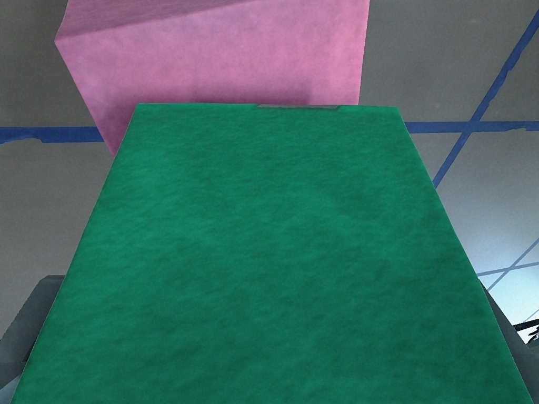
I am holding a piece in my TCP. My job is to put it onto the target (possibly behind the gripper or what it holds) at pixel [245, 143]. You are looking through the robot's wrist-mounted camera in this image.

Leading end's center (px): x=266, y=205
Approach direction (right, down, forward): [-0.29, -0.68, 0.67]
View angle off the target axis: 37.7°
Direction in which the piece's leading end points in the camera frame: [-0.05, -0.72, 0.69]
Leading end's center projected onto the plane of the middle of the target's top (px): x=250, y=168
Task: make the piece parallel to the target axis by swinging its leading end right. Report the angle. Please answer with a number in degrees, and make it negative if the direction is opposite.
-13.6
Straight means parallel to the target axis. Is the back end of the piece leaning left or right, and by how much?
Left, 13.6°
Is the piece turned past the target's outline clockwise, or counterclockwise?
clockwise
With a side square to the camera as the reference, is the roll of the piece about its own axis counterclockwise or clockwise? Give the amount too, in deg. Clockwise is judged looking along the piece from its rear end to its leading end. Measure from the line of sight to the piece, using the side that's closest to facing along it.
Clockwise, 4.2°
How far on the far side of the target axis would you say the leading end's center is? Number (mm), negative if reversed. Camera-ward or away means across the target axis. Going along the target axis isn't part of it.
+7.9
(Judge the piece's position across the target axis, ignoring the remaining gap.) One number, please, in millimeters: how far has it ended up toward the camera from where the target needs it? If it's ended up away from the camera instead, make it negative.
-7.9 mm
